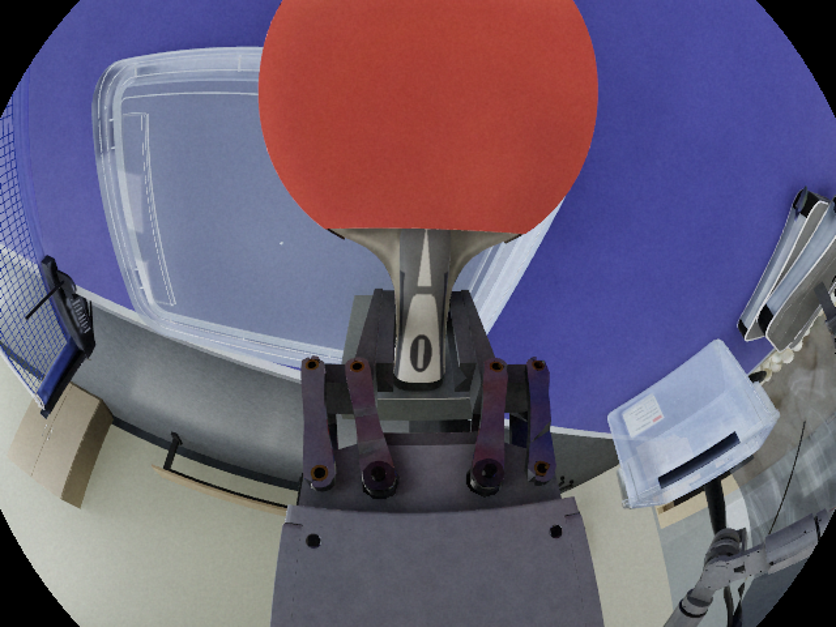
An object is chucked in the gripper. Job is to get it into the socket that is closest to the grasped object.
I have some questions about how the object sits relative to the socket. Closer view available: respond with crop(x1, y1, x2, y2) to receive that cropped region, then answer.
crop(310, 180, 550, 420)
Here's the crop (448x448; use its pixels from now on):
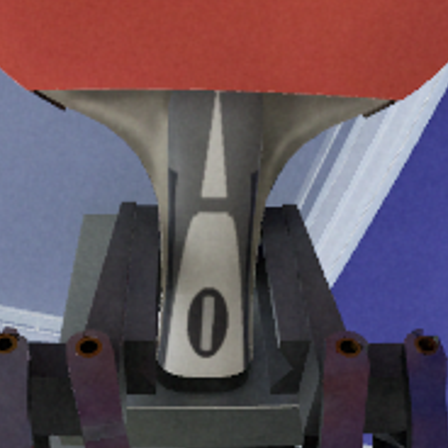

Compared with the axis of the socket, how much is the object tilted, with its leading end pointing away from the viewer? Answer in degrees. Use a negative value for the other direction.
-7

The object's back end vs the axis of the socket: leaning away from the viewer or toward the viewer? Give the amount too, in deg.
Away, 7 deg

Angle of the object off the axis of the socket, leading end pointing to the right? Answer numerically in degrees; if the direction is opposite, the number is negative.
-1

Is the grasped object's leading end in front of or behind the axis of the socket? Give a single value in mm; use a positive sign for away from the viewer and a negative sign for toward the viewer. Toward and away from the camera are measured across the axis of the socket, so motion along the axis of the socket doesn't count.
3.1
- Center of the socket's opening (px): (201, 364)
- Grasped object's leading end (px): (203, 354)
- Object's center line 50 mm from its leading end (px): (209, 239)
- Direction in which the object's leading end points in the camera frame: [-0.03, 0.81, 0.58]
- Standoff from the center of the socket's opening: 2.2 mm
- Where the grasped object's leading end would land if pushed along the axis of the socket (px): (203, 358)
